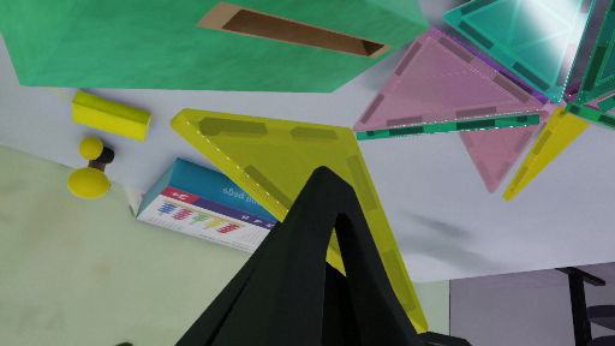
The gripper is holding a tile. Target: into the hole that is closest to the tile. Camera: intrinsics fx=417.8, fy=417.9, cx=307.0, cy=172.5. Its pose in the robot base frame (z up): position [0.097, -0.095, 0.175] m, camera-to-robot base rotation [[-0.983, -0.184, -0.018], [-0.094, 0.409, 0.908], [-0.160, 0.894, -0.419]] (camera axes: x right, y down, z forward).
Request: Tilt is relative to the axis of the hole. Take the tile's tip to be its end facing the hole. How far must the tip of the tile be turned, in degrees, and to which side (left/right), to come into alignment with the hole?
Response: 4 degrees, left
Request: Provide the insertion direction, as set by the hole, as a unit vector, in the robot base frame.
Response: [0.55, -0.23, -0.80]
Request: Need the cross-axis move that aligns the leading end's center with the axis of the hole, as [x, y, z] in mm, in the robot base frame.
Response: [-16.8, -9.0, -9.0]
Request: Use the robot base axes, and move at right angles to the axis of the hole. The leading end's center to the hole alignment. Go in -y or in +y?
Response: -y
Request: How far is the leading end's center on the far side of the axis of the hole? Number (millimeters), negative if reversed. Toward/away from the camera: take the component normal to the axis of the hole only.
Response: 2.6
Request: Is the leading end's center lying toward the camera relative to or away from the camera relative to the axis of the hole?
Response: Away
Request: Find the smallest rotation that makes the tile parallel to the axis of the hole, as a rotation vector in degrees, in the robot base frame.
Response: [-5, -5, -2]
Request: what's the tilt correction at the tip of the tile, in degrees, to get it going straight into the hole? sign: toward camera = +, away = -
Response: +7°
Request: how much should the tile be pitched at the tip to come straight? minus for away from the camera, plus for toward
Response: +7°
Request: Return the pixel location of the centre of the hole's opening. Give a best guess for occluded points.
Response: [321, 38]
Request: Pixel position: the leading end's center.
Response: [279, 123]
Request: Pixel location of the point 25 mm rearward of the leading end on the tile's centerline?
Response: [307, 204]
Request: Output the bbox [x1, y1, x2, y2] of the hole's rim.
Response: [220, 8, 385, 56]
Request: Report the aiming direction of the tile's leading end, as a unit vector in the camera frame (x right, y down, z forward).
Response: [-0.32, -0.92, 0.22]
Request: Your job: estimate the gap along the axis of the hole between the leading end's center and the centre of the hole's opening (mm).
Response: 16.7
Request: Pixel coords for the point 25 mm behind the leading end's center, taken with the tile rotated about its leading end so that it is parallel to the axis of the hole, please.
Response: [313, 202]
